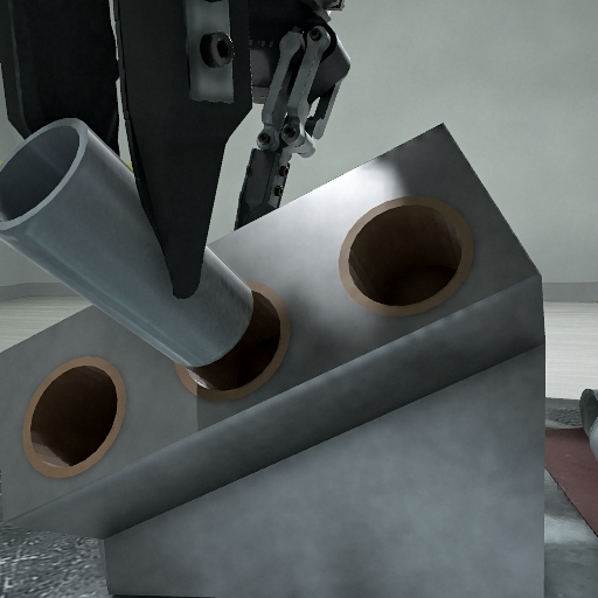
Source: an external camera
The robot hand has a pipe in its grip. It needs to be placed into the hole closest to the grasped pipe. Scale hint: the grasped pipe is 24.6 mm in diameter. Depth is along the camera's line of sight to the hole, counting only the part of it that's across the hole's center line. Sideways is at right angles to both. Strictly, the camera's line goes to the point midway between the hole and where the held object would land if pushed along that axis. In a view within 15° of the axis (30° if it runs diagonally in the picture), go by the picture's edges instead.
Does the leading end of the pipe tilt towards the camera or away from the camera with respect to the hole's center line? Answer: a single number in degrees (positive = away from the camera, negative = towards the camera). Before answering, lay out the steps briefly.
If it were straight, the pipe would be seen about 38° from end-on
It's seen about 48° from end-on
Its rear end leans 48 - 38 = 10° away from the camera, so its leading end points towards the camera
So: -10
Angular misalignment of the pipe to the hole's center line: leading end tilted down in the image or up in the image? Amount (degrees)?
down, 1 degree
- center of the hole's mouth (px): (230, 338)
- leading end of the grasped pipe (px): (208, 319)
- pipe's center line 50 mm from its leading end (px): (46, 184)
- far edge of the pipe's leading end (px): (181, 298)
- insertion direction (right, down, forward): [0.35, 0.42, 0.84]
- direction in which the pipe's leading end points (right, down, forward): [0.46, 0.50, 0.73]
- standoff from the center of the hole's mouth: 12.3 mm
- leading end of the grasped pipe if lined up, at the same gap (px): (206, 319)
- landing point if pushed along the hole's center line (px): (231, 338)
